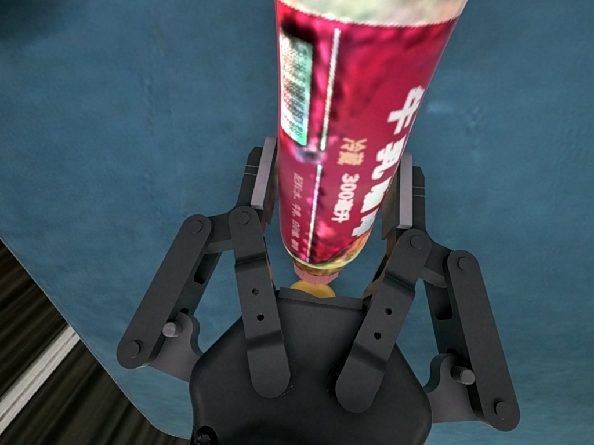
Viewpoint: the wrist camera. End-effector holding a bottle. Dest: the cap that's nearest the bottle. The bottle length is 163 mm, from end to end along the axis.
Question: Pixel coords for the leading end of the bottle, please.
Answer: (316, 263)
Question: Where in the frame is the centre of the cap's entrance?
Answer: (311, 296)
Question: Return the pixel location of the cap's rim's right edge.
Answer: (333, 300)
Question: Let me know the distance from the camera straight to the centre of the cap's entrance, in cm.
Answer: 23.4 cm
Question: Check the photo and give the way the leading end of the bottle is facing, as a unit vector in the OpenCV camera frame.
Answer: [-0.05, 0.64, 0.77]
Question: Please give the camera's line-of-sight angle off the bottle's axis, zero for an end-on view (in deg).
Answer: 32.4°
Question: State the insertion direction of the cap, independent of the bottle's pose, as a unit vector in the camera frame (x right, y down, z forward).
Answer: [-0.07, 0.82, 0.57]
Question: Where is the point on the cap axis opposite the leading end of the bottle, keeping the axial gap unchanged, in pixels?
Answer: (316, 260)
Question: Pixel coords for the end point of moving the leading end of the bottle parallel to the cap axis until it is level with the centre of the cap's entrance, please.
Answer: (311, 300)
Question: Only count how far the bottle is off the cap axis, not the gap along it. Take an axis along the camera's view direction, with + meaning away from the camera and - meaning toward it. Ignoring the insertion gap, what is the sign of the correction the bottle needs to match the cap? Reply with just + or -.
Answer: +
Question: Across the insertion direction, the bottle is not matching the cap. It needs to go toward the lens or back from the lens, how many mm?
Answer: Back from the lens, 3.4 mm.
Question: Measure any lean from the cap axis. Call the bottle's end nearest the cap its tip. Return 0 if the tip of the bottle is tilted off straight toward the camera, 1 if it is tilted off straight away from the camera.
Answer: 1
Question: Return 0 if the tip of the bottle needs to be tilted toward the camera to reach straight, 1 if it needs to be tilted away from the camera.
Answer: 0
